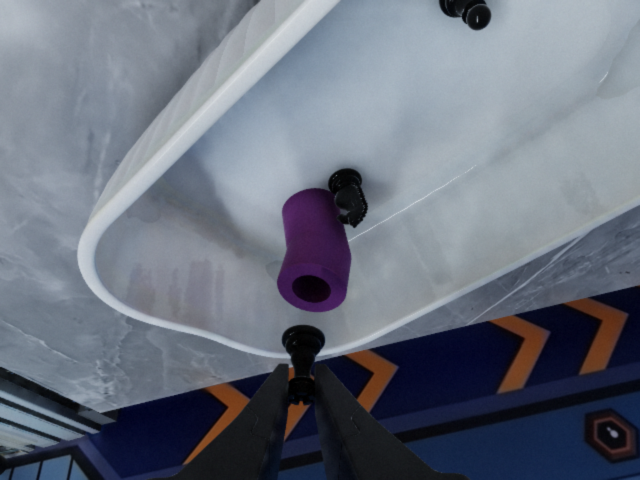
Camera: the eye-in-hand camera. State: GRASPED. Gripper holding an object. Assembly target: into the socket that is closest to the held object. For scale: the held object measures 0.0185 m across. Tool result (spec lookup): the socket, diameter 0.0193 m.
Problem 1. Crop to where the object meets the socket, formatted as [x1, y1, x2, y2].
[190, 240, 410, 460]
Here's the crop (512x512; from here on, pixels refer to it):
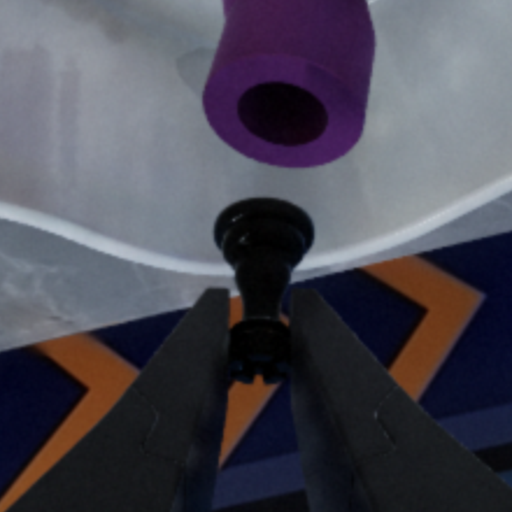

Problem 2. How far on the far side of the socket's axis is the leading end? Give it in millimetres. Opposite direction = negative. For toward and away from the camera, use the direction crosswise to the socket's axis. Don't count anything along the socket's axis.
-4.9

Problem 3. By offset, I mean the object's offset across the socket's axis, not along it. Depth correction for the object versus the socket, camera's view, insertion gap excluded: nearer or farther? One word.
farther

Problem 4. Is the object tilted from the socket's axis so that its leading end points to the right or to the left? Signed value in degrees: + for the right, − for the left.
-9

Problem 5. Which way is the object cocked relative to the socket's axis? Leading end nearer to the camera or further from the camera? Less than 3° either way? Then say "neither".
neither

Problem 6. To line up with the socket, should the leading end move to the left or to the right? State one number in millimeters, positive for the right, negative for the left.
-1.3
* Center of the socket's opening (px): (282,114)
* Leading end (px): (264,224)
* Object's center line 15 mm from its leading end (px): (261,297)
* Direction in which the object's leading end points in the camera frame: [0.00, -0.68, 0.73]
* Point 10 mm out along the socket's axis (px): (273,150)
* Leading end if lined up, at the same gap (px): (253,238)
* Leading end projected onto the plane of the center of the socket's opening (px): (292,100)
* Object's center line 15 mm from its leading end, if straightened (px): (248,295)
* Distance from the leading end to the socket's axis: 5.0 mm
